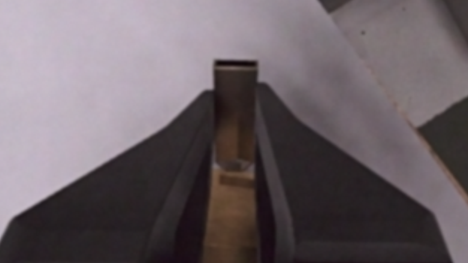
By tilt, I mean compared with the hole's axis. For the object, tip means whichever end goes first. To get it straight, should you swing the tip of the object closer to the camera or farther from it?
closer

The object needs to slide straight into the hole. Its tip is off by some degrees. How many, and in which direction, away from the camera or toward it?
15 degrees, away from the camera.

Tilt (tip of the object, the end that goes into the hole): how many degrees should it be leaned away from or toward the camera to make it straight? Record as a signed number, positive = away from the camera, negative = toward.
-15°

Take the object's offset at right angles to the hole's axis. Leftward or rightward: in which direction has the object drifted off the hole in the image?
Leftward

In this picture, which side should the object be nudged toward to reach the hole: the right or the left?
It should be nudged toward the right.

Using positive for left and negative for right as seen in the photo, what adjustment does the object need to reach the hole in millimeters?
-3 mm

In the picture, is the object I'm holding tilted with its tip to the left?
No

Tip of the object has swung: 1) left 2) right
2
